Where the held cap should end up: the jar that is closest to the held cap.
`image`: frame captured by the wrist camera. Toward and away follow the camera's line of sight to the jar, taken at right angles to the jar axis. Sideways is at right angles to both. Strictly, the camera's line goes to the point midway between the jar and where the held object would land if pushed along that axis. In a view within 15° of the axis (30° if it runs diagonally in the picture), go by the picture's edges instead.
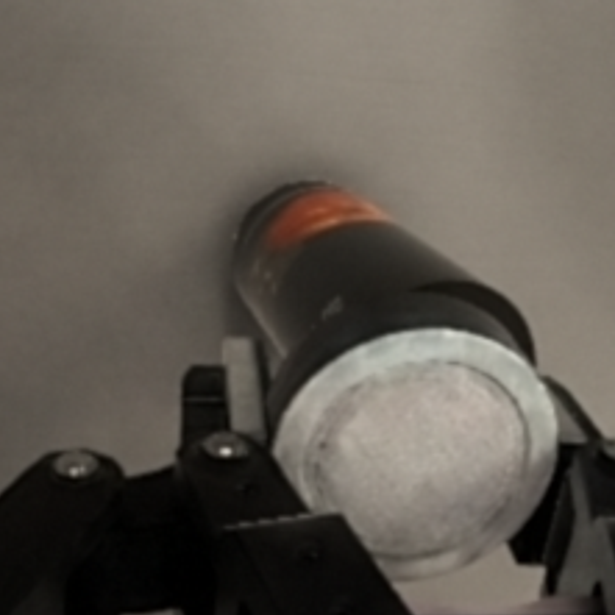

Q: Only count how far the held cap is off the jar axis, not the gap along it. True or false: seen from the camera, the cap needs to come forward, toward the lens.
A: False
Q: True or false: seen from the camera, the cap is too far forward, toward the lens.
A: True
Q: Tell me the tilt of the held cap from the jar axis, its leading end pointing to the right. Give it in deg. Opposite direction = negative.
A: 10.0
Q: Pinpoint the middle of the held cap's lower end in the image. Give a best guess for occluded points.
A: [400, 420]
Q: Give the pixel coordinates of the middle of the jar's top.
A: [439, 386]
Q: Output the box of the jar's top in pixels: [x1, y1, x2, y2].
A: [334, 279, 536, 486]
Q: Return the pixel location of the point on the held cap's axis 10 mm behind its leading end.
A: [413, 456]
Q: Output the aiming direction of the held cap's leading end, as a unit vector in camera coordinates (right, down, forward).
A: [0.03, -0.40, 0.92]
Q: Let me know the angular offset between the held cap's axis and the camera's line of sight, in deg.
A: 32.4 deg
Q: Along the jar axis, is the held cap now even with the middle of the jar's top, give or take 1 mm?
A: No
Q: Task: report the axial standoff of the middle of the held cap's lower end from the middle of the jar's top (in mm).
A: 29.4 mm
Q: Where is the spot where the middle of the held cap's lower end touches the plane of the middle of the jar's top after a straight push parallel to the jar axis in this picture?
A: [339, 348]
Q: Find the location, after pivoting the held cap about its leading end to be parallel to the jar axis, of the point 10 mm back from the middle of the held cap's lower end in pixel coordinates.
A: [425, 450]
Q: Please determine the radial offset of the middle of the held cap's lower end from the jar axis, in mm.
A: 21.5 mm
